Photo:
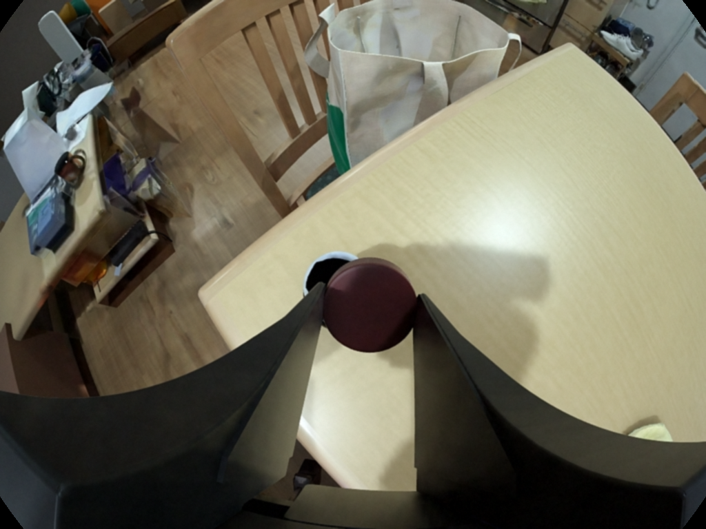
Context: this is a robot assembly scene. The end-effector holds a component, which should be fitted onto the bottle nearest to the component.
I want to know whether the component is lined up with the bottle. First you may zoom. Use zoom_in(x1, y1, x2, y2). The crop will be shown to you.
zoom_in(260, 190, 470, 400)
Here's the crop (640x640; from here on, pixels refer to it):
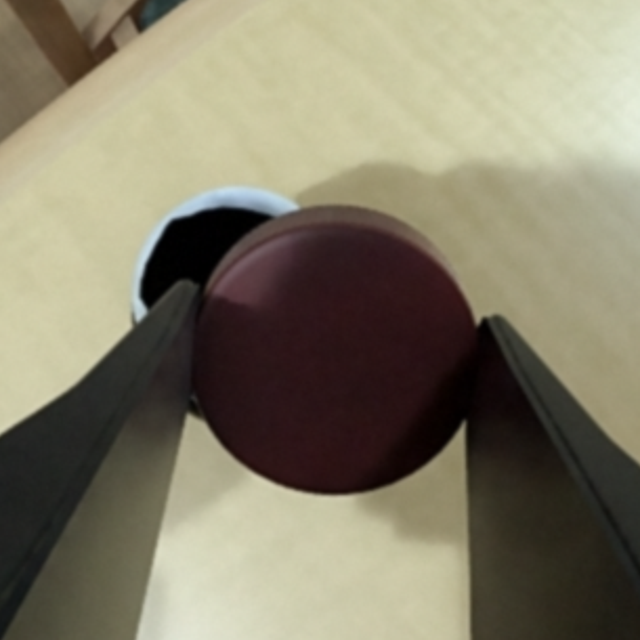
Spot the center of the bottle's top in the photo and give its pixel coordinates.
(235, 287)
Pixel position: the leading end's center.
(334, 340)
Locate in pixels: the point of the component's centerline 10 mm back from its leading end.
(335, 365)
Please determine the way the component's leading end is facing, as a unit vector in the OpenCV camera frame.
[0.05, -0.21, 0.98]
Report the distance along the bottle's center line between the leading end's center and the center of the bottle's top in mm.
Can't tell exactly when looking along the axis: roughly 8 to 24 mm. A side view would settle it.
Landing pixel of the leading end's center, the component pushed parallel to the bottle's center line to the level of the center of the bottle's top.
(334, 355)
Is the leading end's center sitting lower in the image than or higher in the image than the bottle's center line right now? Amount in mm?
Lower, 12 mm
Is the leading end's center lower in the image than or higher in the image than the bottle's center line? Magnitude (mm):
Lower, 12 mm
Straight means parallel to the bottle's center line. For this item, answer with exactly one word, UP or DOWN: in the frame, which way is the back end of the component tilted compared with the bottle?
DOWN
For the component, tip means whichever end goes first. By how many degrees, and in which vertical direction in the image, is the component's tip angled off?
27° up
